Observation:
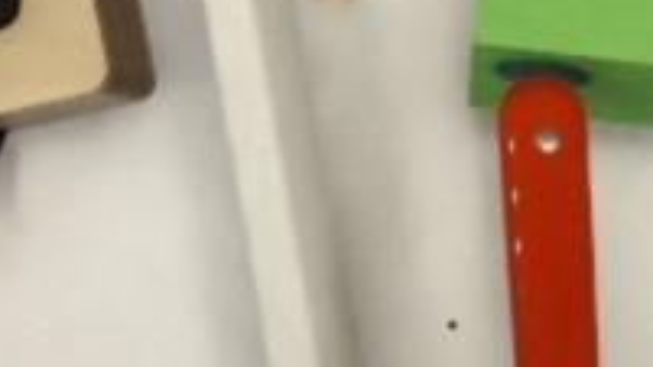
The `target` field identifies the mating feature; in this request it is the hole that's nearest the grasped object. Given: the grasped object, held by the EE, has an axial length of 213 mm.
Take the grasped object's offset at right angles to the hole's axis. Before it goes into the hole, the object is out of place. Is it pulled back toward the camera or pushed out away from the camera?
Pulled back
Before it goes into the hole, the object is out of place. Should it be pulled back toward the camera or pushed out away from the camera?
Pushed out
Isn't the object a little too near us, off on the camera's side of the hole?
Yes
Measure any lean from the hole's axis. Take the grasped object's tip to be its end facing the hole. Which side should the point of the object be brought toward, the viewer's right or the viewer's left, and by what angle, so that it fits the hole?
The viewer's right, 8°
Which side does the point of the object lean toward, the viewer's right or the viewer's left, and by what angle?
The viewer's left, 8°
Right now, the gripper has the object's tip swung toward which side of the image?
Left
